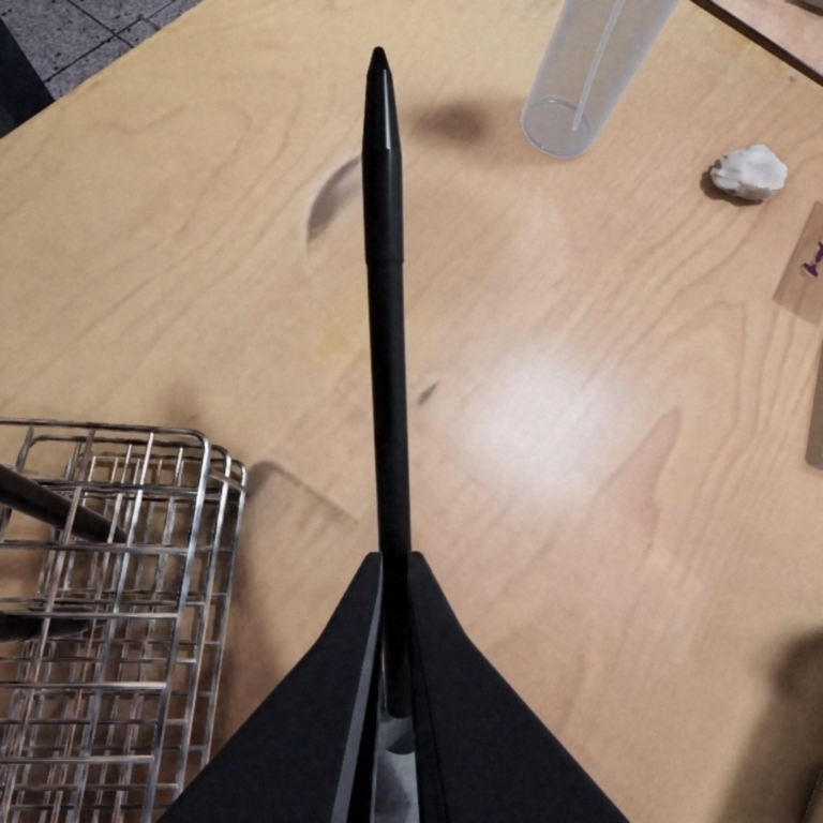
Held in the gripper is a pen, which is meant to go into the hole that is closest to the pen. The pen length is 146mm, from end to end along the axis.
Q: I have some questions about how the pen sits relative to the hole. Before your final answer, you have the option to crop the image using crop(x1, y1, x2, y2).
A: crop(250, 570, 490, 810)
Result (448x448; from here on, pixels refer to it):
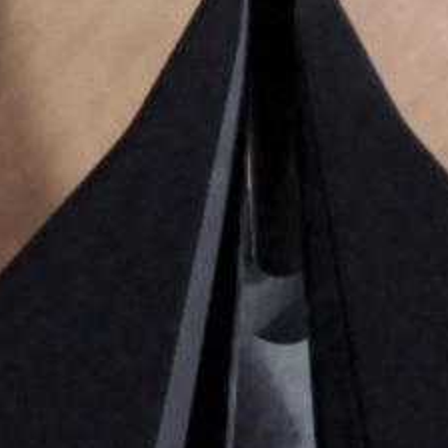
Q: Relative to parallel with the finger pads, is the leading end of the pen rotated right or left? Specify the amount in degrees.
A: 1° right
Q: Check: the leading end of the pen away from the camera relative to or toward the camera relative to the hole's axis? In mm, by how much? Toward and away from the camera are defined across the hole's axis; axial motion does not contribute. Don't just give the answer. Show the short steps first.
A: Leading end at (282, 257), hole at (277, 299)
Gap along the axis ≈ 2.0 mm
Pushed straight in, it lands at (279, 269)
Its miss has a component of 29.5 px away from the camera
Scale that way ≈ 6.69 px/mm
Offset = 29.5 / 6.69 = 4.4 mm
Answer: 4.4 mm away
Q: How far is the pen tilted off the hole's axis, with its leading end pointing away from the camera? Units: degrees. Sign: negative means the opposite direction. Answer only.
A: -3
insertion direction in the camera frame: [-0.19, 0.95, 0.25]
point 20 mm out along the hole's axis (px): (308, 171)
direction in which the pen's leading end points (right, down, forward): [0.02, 0.99, 0.16]
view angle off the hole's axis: 42°
